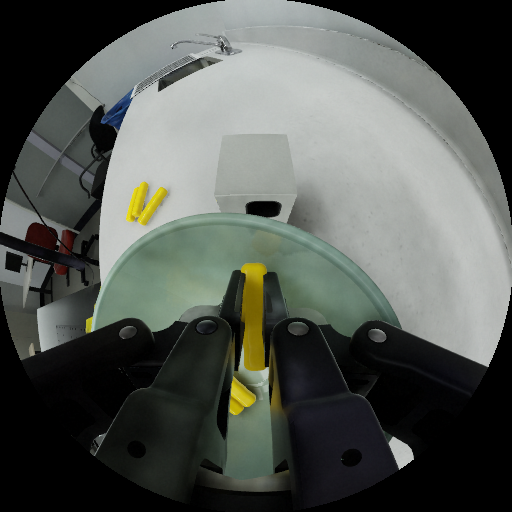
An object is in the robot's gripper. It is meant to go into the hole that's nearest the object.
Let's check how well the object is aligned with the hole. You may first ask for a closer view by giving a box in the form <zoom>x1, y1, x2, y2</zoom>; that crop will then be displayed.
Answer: <zoom>160, 140, 370, 350</zoom>
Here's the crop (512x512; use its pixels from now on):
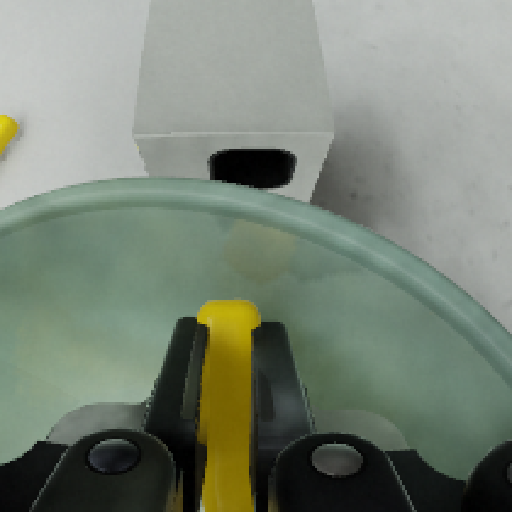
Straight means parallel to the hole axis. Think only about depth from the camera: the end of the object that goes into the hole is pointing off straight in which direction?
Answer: Toward the camera
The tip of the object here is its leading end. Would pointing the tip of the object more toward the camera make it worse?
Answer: Yes
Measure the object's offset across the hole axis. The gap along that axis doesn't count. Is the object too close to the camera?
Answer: Yes.
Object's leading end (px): [228, 300]
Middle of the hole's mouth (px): [252, 170]
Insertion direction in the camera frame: [-0.02, -0.97, 0.23]
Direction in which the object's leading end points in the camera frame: [-0.02, -1.00, 0.07]
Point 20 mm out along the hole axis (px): [254, 257]
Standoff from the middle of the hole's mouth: 30 mm
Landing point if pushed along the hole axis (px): [226, 158]
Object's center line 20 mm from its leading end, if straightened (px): [230, 408]
